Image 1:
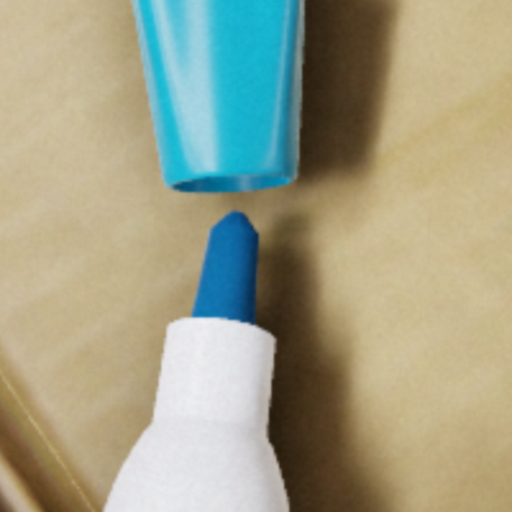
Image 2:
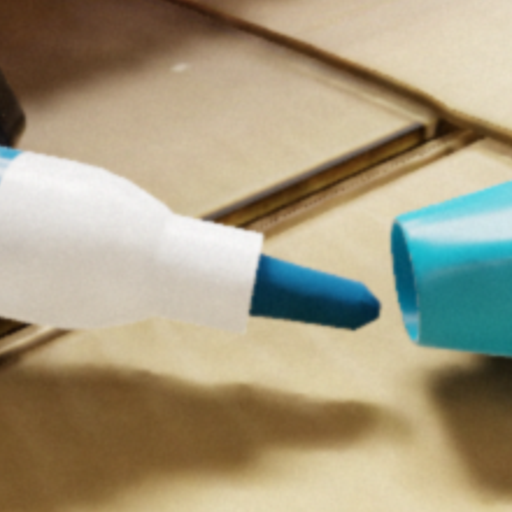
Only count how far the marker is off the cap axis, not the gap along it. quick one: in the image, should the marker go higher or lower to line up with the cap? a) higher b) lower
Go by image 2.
a

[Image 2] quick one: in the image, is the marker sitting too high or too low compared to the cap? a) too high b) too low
b

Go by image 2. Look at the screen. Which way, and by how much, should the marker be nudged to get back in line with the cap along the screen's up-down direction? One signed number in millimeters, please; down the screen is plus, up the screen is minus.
-2.6 mm

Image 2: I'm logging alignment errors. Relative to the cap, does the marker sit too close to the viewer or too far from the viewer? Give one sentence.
It sits too far from the viewer.

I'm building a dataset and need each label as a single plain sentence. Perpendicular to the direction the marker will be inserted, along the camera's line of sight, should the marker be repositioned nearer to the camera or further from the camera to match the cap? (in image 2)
It should be repositioned nearer to the camera.

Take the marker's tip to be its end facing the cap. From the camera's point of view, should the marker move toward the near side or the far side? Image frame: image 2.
Toward the near side.

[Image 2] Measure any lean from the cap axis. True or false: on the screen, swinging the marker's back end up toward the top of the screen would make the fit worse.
True

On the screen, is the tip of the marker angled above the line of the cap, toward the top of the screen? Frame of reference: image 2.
No
